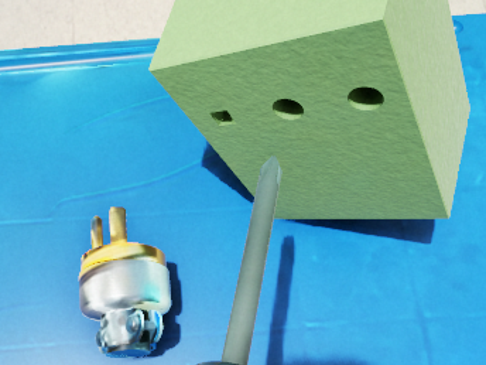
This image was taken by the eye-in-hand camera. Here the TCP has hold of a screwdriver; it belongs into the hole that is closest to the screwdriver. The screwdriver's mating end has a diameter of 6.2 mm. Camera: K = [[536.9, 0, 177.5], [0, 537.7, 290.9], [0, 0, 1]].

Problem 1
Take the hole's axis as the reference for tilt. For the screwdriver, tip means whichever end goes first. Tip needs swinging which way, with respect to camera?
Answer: Toward the camera.
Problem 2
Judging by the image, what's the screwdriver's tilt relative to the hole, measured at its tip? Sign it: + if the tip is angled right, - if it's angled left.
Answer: -4.2°
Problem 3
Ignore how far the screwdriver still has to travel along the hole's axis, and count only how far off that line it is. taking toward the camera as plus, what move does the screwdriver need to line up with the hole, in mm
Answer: -7.2 mm
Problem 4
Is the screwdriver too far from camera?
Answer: No
